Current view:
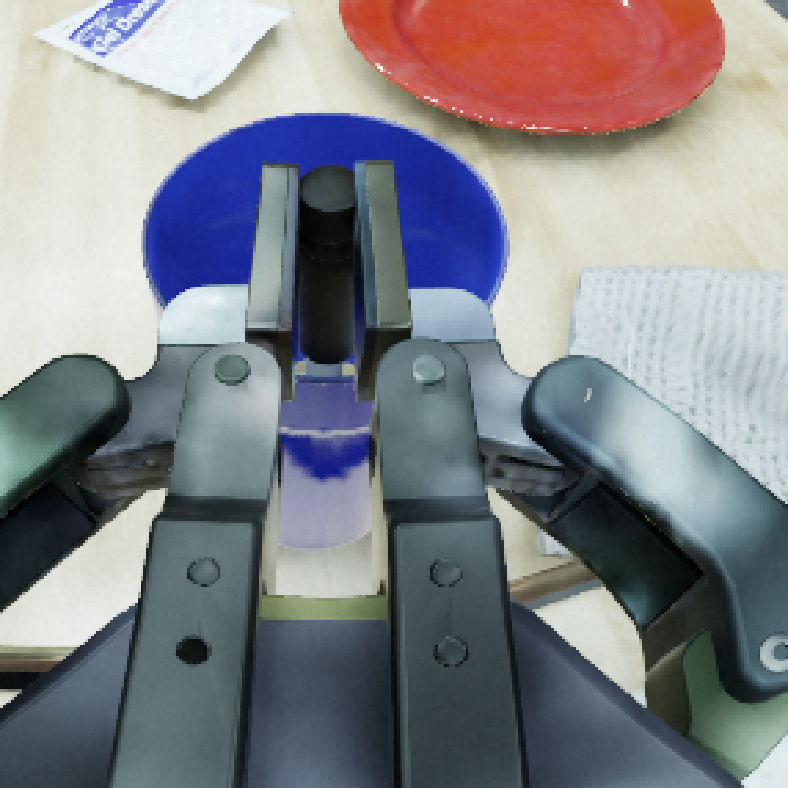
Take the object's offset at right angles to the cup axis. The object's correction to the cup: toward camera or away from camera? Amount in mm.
Away from camera, 34 mm.
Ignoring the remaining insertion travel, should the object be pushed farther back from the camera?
Yes.
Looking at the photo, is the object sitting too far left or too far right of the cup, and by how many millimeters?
Too far right, 2 mm
